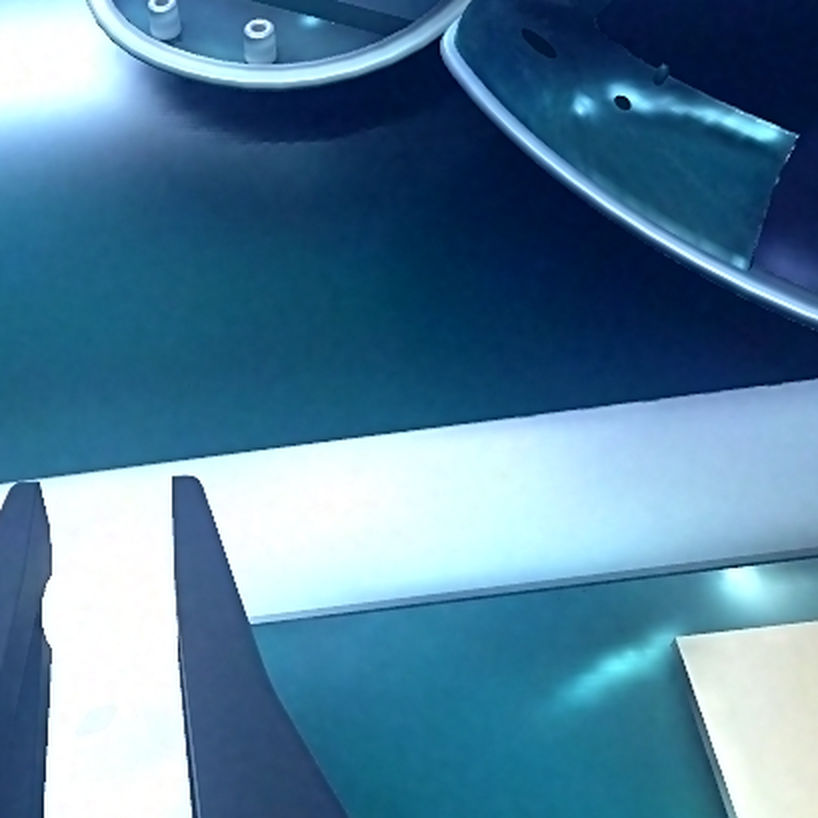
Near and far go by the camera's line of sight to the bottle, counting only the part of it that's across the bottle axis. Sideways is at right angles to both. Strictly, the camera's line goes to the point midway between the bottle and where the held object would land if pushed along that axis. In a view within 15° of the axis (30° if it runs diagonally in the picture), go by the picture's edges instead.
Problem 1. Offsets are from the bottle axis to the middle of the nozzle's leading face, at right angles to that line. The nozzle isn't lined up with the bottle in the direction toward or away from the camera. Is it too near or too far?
Too far

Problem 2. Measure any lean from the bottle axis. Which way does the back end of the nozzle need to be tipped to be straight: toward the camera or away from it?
The back end needs to be tipped away from the camera.

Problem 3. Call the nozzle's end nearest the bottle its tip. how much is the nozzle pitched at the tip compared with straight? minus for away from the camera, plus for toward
-16°

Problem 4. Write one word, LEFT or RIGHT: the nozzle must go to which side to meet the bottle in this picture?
LEFT

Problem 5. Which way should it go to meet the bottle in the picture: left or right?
Left
